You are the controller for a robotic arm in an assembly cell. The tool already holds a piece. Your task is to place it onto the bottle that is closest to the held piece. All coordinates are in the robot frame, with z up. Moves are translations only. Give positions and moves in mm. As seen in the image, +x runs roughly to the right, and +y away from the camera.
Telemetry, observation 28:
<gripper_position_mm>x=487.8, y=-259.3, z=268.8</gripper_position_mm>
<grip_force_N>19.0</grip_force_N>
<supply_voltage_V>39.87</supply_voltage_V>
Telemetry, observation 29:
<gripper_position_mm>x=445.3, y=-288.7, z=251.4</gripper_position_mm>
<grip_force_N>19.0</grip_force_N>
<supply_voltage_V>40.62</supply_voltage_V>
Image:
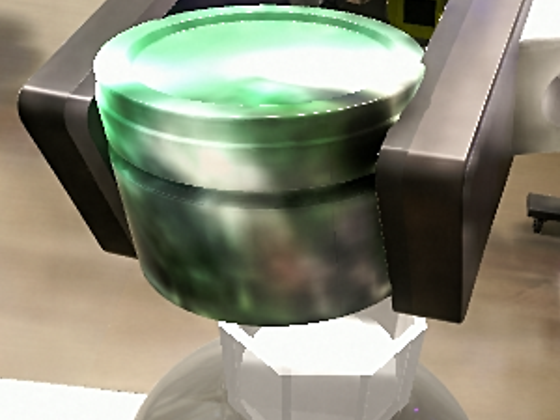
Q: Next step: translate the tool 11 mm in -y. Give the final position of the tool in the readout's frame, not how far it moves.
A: x=445.3, y=-299.7, z=251.4
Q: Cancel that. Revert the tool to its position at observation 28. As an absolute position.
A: x=487.8, y=-259.3, z=268.8
